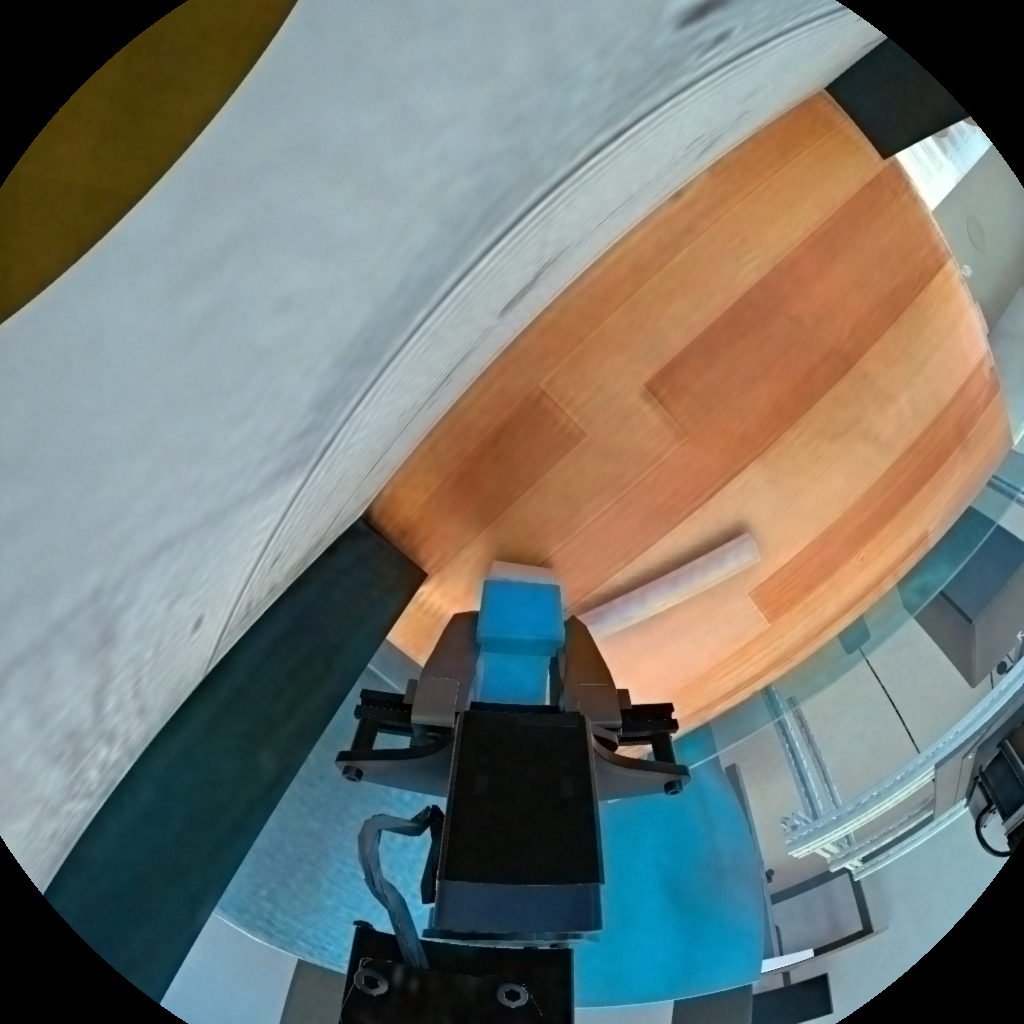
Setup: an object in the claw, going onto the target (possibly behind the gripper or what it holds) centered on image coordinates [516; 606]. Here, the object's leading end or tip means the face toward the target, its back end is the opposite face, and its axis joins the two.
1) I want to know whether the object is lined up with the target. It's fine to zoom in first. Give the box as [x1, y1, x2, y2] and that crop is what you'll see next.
[410, 510, 630, 730]
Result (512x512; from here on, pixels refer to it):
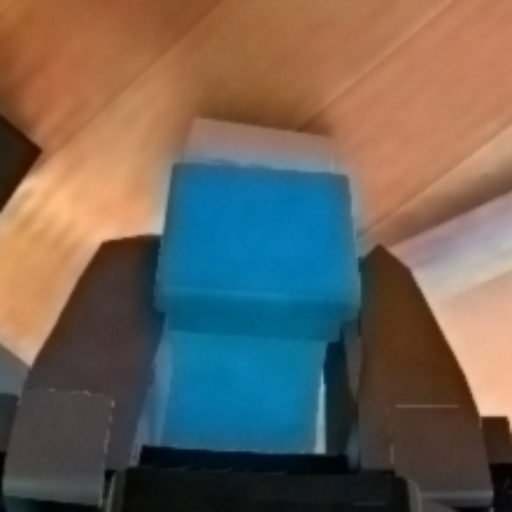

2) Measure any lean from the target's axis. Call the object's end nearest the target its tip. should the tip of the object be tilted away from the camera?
yes

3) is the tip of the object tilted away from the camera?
no

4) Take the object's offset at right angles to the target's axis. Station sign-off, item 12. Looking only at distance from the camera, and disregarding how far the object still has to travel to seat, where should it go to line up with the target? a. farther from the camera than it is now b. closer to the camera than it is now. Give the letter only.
a

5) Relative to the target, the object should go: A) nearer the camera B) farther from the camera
B

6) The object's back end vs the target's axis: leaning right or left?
Right

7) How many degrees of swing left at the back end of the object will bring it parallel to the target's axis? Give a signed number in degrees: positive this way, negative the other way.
+6

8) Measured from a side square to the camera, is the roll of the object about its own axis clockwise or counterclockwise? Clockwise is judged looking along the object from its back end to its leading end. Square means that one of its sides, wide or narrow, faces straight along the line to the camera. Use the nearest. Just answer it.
Clockwise
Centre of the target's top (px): (248, 224)
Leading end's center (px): (246, 292)
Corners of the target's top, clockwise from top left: (181, 152), (331, 172), (311, 289), (173, 270)
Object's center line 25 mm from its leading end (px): (242, 400)
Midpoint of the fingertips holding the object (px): (252, 276)
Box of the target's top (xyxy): [173, 152, 331, 289]
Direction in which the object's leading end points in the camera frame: [0.03, -0.48, 0.88]
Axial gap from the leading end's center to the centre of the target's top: 23 mm
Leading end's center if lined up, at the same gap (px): (234, 298)
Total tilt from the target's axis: 7 degrees
